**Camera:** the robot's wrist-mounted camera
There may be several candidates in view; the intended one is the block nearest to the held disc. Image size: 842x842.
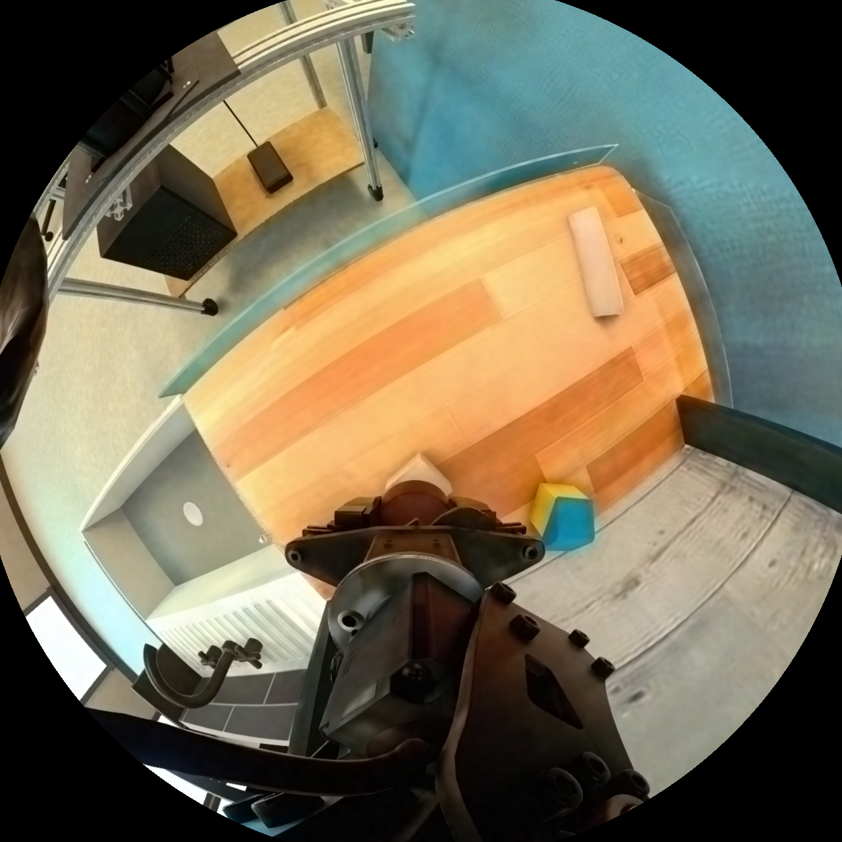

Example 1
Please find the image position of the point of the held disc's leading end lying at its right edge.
[449, 507]
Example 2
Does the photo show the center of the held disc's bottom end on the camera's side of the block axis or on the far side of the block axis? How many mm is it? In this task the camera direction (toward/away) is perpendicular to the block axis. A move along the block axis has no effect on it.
Far side, 7 mm
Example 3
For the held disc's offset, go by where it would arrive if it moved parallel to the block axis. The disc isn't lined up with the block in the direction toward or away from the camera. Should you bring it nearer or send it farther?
Nearer
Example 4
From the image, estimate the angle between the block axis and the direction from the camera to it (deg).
24 degrees
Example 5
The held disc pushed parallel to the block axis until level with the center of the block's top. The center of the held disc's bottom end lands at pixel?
[414, 501]
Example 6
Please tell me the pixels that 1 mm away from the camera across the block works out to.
1.5
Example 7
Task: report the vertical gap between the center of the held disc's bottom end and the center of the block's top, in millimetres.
10 mm
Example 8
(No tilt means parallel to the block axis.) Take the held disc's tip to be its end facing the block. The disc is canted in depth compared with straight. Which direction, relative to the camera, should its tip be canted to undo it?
Away from the camera
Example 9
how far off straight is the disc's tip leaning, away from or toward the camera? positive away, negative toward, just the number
-8°
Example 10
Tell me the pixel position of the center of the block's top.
[419, 490]
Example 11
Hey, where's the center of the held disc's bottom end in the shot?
[415, 508]
